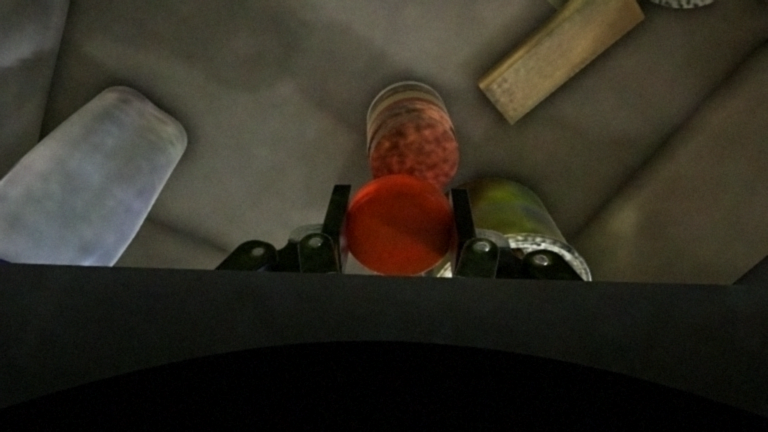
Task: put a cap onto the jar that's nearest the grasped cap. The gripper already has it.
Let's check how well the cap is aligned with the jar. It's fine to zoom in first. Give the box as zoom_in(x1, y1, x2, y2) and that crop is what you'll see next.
zoom_in(280, 100, 500, 320)
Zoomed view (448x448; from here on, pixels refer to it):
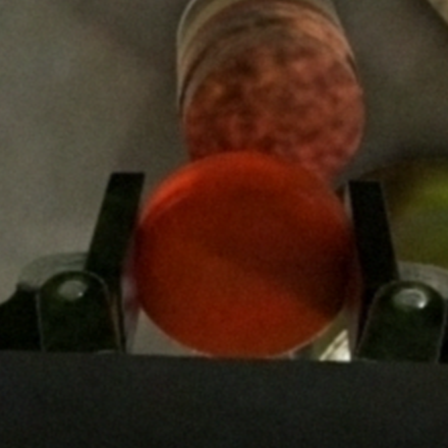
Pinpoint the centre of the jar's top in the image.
x=274, y=126
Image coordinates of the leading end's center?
x=243, y=247
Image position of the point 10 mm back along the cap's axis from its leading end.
x=241, y=276
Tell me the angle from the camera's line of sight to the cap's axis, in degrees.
34°
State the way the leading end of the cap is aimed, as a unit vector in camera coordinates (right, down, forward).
[0.06, -0.54, 0.84]
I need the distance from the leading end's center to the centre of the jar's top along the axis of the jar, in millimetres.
31 mm
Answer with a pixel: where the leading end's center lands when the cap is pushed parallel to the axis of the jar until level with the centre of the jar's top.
x=229, y=169
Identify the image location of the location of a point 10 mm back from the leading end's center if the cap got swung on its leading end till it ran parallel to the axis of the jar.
x=249, y=277
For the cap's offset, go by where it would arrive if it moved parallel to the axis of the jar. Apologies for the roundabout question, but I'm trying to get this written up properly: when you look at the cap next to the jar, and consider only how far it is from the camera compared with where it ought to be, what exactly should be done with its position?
Move it closer to the camera
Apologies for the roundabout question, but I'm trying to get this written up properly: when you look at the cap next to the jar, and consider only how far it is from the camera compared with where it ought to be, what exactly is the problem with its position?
It's too far from the camera
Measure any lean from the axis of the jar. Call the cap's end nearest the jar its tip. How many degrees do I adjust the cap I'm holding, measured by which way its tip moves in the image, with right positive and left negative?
-7°
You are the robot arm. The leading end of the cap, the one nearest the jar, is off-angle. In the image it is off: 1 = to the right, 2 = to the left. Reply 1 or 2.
1
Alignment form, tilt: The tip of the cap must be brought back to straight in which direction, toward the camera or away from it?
The tip must be brought back 3° toward the camera.
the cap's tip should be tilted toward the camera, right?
yes
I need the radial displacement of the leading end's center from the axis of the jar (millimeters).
14 mm
